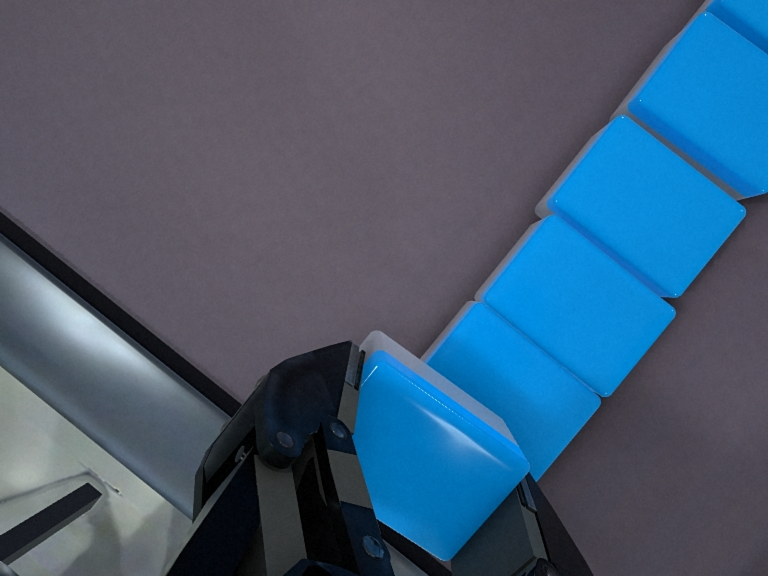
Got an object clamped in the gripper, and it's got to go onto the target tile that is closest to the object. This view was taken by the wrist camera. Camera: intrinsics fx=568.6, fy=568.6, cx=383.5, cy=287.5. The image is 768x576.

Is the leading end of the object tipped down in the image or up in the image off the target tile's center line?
Up
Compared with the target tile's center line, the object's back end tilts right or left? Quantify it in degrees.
6° right
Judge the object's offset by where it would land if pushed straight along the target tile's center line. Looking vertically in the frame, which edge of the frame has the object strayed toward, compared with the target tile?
The bottom edge
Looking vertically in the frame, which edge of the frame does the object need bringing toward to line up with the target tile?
The top edge
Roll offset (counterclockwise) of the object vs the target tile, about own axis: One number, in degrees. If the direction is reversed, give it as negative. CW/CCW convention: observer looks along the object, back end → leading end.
2
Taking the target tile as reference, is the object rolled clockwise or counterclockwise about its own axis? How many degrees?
2° counterclockwise
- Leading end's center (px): [405, 420]
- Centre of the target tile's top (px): [506, 394]
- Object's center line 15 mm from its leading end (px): [410, 445]
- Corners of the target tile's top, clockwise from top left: [480, 299], [605, 401], [532, 489], [407, 387]
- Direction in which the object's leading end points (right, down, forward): [-0.07, -0.23, 0.97]
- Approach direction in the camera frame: [0.03, 0.00, 1.00]
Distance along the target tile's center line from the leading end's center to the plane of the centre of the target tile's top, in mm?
Can't tell exactly from nearly end-on: probably 0 to 15 mm. A side view would settle it.
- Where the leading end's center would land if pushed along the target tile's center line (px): [404, 412]
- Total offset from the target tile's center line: 32.9 mm
